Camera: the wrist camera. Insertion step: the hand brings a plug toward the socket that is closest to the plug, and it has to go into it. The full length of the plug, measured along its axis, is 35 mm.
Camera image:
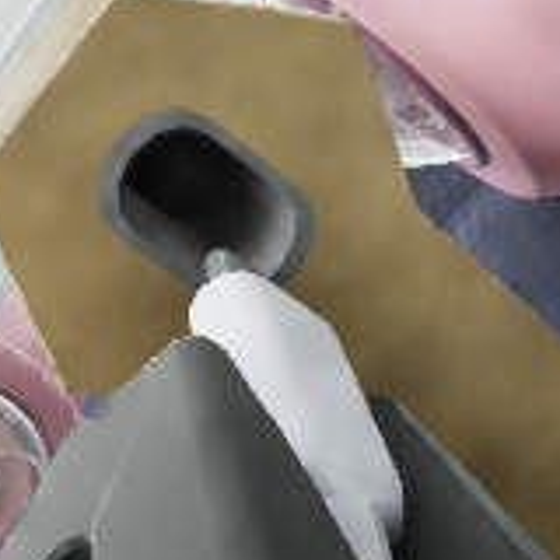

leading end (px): [248, 283]
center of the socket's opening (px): [208, 211]
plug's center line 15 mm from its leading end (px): [287, 398]
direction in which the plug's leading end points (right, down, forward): [-0.08, -0.39, 0.92]
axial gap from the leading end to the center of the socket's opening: 3 mm
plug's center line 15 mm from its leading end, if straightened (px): [301, 358]
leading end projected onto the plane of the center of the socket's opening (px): [240, 271]
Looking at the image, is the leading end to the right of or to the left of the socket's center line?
right
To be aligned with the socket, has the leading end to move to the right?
no
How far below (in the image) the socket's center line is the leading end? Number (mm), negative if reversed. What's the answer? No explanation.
5
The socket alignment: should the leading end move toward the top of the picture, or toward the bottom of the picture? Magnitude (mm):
up, 5 mm
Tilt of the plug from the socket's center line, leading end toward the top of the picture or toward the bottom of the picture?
up
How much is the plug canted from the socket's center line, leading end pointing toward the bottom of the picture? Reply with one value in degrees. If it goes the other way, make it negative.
-11
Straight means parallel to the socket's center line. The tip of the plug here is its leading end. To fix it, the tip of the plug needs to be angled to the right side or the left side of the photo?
It needs to be angled to the left side.
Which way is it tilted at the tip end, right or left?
right
